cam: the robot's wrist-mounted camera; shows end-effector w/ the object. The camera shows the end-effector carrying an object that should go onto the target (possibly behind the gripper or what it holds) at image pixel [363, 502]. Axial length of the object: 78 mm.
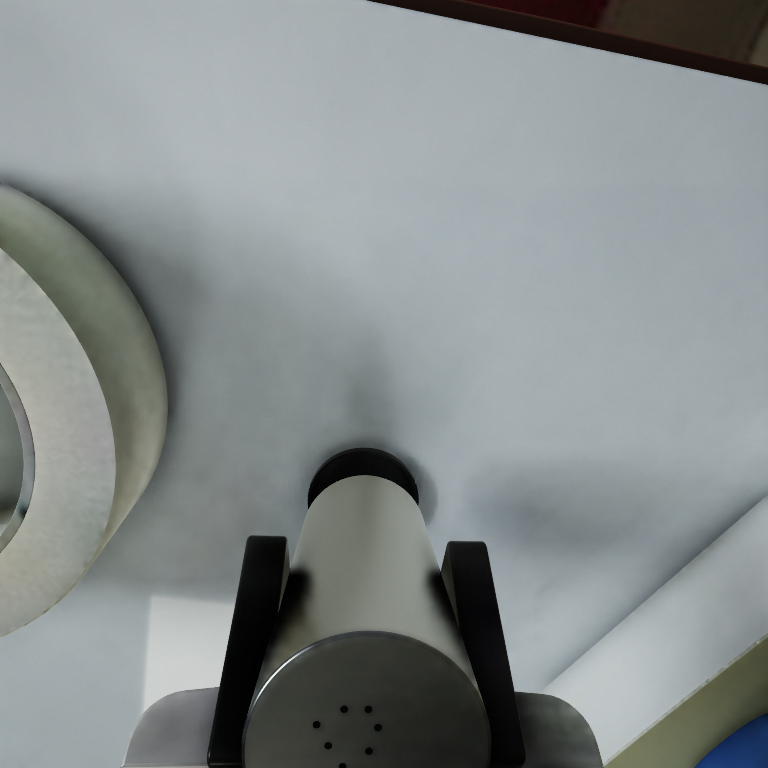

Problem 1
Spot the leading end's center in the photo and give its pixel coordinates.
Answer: (364, 535)
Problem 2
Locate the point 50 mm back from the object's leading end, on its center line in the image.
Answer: (365, 637)
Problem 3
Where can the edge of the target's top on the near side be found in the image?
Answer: (362, 450)
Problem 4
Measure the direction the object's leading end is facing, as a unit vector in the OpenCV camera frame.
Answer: [-0.04, -0.10, 0.99]
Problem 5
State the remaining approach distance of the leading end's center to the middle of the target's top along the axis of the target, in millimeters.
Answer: 22.6 mm
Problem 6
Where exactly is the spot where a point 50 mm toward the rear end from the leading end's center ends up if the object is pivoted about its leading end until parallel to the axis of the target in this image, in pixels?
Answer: (365, 692)
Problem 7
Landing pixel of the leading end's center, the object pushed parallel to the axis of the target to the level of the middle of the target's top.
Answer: (363, 493)
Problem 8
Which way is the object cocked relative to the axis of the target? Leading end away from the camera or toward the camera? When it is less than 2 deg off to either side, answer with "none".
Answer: Away
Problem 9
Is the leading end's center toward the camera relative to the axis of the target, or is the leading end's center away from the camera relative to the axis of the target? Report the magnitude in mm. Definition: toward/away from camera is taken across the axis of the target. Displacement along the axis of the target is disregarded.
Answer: Toward, 2.9 mm
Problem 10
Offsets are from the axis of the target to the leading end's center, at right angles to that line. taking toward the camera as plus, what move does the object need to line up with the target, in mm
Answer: -2.9 mm
